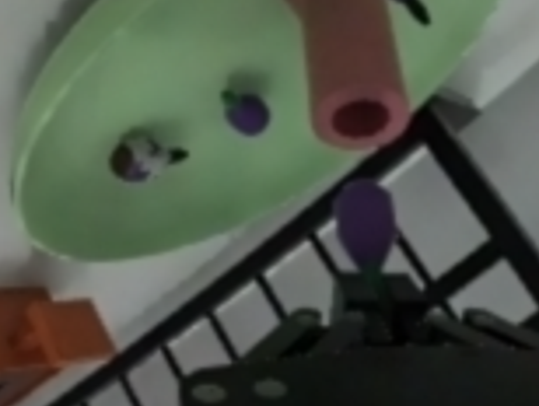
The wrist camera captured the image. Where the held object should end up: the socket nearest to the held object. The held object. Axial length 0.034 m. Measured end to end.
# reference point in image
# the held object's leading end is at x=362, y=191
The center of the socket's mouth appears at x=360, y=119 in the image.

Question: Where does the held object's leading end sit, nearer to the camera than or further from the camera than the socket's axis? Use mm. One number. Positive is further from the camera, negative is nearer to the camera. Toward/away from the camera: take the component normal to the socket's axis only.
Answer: -5.4
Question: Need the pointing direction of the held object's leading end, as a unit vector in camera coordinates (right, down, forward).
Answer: [0.04, -0.71, 0.70]
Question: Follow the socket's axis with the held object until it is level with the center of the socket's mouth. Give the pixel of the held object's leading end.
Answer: x=351, y=108
